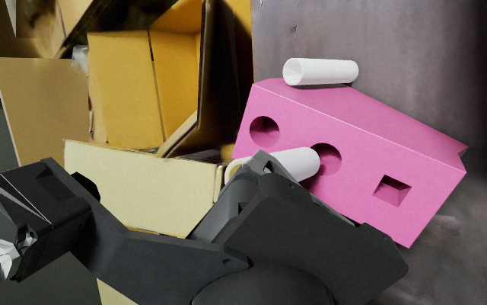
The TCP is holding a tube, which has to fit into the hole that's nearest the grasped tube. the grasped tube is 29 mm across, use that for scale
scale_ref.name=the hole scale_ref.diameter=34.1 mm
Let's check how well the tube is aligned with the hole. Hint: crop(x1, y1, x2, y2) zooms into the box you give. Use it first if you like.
crop(240, 130, 350, 240)
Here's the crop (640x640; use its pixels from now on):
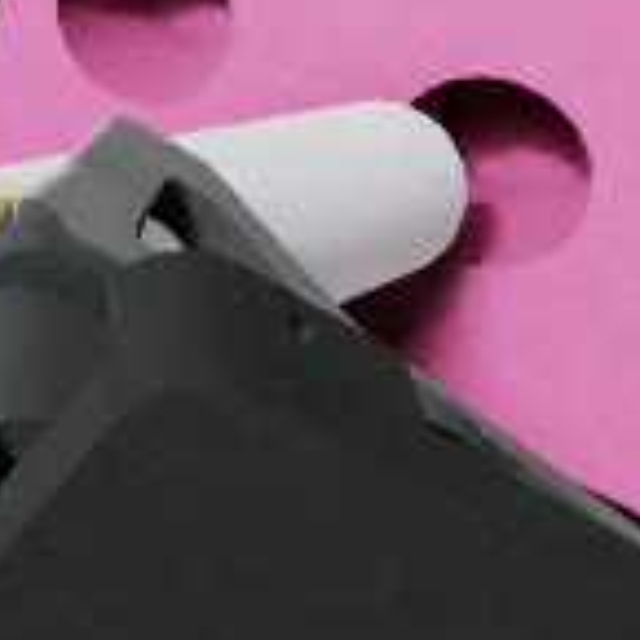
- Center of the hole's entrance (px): [485, 173]
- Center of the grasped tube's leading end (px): [380, 188]
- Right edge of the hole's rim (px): [591, 192]
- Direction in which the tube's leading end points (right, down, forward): [0.54, -0.08, 0.84]
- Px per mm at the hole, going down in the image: 5.6
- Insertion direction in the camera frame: [0.45, -0.33, 0.83]
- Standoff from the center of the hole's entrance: 11.3 mm
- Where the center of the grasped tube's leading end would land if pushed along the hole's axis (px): [398, 164]

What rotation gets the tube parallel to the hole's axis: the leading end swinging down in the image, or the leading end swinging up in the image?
Up

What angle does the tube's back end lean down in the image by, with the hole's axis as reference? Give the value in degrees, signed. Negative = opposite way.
-13

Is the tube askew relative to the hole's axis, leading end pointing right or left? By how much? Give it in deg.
Right, 7 degrees
